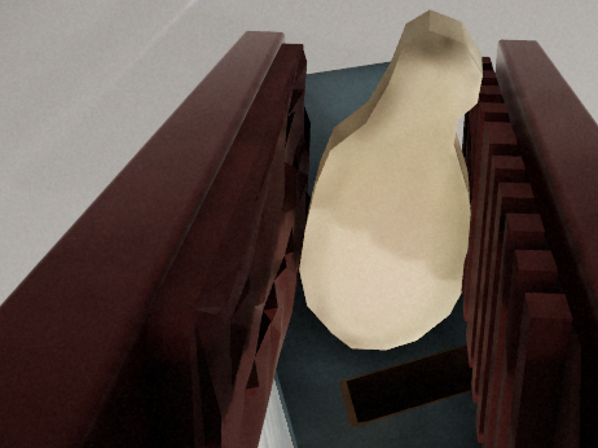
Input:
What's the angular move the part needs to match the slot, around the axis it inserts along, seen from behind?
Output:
18 degrees counterclockwise

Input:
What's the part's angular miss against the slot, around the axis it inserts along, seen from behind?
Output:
18 degrees clockwise

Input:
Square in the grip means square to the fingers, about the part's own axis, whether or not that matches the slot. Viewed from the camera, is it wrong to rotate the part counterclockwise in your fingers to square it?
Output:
Yes

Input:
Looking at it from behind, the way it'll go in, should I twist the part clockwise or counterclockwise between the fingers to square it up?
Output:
clockwise

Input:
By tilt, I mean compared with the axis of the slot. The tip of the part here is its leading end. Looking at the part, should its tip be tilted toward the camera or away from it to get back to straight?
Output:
away

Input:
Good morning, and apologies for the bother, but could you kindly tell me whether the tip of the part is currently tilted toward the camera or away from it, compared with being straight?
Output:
Toward

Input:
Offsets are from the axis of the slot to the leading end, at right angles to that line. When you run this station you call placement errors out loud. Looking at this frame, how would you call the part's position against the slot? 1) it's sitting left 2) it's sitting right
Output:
1

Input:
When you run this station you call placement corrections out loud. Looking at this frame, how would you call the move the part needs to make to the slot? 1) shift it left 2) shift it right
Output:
2
